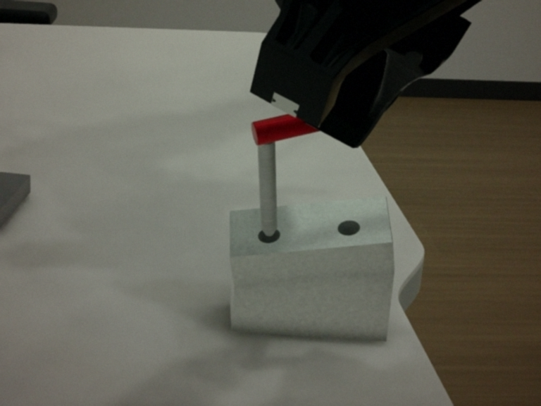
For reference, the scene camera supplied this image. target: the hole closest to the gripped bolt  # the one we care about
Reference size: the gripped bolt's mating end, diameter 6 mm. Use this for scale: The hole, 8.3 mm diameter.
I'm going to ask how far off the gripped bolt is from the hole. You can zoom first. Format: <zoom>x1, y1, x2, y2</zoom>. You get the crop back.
<zoom>180, 110, 330, 260</zoom>
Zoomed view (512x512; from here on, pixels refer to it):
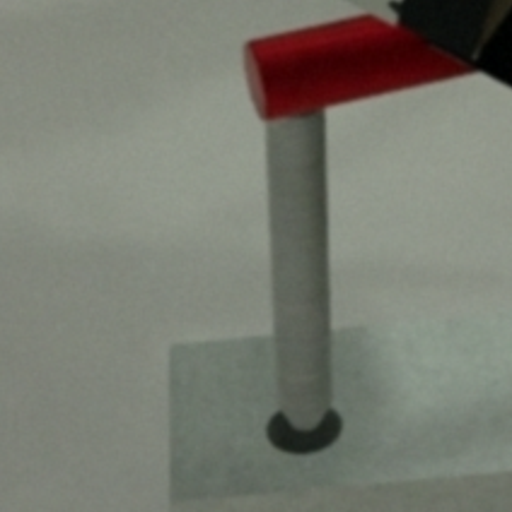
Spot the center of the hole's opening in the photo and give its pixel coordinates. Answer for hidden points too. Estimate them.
(304, 427)
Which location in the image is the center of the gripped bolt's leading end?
(305, 421)
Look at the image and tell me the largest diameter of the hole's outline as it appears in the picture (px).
77
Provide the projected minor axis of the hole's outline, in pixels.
52
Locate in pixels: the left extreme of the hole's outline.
(265, 433)
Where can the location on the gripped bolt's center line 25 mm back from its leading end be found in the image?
(299, 261)
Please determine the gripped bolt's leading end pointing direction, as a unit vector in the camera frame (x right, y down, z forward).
[0.02, 0.67, 0.74]
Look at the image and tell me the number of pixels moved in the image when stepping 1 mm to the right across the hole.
9.3
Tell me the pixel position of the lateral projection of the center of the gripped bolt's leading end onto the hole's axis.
(298, 389)
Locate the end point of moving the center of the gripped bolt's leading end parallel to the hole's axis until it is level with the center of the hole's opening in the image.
(310, 460)
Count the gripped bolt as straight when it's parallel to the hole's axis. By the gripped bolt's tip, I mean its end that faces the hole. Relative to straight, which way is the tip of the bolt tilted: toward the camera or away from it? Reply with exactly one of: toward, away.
away
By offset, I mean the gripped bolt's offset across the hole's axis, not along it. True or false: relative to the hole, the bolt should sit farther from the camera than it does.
True
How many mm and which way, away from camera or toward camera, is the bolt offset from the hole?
5.2 mm toward the camera.
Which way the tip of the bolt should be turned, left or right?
It should be turned to the right.
